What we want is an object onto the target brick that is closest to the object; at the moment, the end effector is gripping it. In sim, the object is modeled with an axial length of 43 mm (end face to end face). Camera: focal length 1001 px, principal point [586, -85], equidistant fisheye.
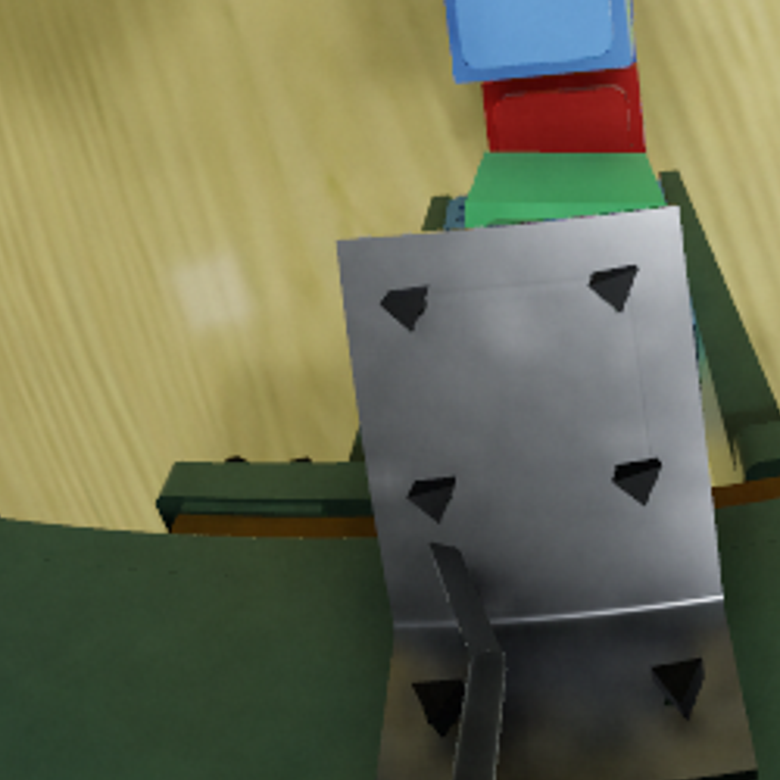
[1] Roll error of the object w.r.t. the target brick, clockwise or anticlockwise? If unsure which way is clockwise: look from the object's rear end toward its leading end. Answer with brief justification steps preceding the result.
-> Across its leading end, its midline runs from [484, 228] to [645, 229]
Matched to the target brick, that would run from [484, 237] to [644, 221]
So it's rolled about 6° clockwise
Answer: clockwise

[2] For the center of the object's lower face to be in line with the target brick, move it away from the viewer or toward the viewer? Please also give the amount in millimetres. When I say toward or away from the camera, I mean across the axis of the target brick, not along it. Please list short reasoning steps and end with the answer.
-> Leading end at [564, 230], target brick at [565, 158]
Gap along the axis ≈ 3.5 mm
Pushed straight on, it lands at [565, 225]
Its miss has a component of 64.4 px away from the viewer
Scale that way ≈ 4.74 px/mm
Offset = 64.4 / 4.74 = 13.6 mm
Answer: 13.6 mm toward

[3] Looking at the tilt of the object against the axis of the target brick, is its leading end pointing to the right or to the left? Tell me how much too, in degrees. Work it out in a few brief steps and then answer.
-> Leading end at [564, 230]
10 mm back along its center line: [564, 244]
If it were straight, that would be at [561, 245]
The difference has a component of 3.4 px to the right
At about 5.29 px/mm, that's 3.4 / 5.29 = 0.6 mm
Its rear end leans asin(0.6 / 10) = 3° that way, so its leading end points to the left
Answer: 3 degrees left

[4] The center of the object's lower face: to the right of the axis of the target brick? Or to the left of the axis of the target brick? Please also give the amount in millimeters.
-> 3.6 mm right
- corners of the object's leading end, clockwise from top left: [483, 151], [646, 152], [643, 303], [485, 303]
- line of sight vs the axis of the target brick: 14 degrees
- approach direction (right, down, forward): [0.05, 0.01, 1.00]
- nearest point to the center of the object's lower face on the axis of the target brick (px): [563, 162]
